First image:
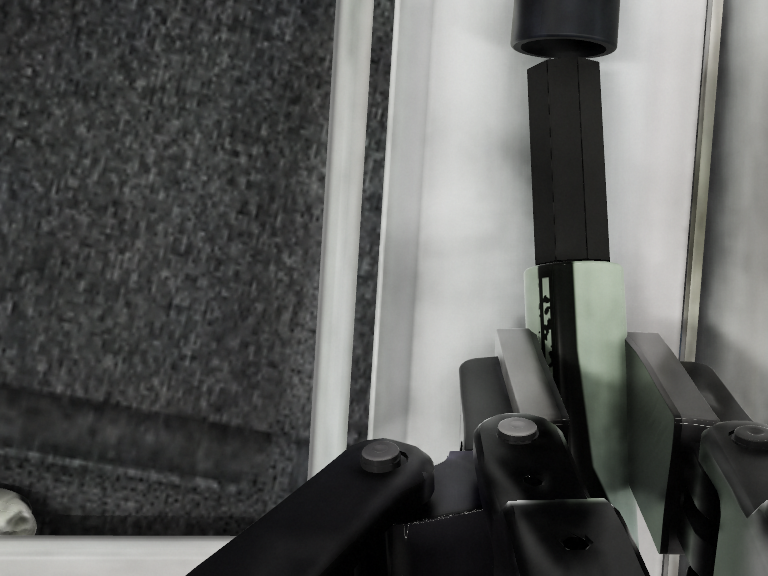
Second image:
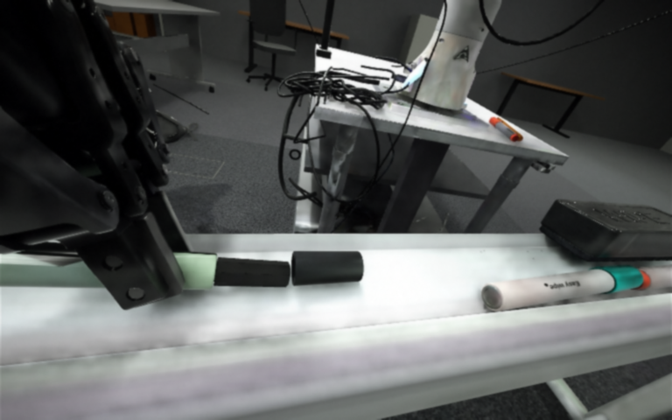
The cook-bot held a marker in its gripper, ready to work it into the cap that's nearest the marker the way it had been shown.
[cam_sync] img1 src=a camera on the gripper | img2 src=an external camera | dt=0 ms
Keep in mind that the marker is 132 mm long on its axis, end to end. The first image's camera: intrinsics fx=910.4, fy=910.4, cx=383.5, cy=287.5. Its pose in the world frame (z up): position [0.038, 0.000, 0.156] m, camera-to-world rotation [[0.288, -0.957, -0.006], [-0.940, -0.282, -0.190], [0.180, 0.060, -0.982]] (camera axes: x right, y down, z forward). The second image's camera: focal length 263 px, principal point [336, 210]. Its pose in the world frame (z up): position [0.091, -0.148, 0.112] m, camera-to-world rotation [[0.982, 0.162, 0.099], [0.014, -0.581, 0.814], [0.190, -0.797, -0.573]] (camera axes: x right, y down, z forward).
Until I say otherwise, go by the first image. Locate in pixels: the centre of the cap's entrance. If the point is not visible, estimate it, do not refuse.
[562, 48]

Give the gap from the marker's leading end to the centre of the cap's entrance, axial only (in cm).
0.33

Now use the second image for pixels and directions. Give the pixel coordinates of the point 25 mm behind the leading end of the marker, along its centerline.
[239, 272]

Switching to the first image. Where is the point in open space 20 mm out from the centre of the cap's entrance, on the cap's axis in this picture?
[554, 160]

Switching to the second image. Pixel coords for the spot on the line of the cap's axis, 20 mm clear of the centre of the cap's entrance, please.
[255, 269]

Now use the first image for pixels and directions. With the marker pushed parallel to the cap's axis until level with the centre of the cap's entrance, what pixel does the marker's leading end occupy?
[564, 52]

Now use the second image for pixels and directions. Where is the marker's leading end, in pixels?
[286, 274]

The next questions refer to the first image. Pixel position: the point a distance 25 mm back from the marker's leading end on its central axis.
[569, 204]

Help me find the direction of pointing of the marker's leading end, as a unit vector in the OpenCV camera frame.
[-0.02, -0.99, 0.13]

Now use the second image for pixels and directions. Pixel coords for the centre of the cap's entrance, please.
[293, 268]

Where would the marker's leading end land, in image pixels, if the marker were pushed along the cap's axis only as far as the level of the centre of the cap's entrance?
[292, 274]

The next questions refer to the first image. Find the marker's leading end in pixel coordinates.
[563, 70]

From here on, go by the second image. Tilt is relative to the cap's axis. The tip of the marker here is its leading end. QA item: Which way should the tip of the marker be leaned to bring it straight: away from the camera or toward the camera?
The tip should be leaned 10.4° toward the camera.

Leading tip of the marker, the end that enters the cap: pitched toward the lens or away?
Away

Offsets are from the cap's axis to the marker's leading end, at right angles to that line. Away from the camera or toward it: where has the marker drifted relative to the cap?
Away from it

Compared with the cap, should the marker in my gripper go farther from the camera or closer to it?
It should go closer to the camera.

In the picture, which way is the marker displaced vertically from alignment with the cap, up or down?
Down

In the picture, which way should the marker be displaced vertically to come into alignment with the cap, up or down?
Up

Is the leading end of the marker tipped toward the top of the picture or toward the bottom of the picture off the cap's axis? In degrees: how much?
4.5° down

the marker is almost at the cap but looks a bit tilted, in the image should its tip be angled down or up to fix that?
its tip should be angled up.

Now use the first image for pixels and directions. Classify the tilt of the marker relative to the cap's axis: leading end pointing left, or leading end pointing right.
Left
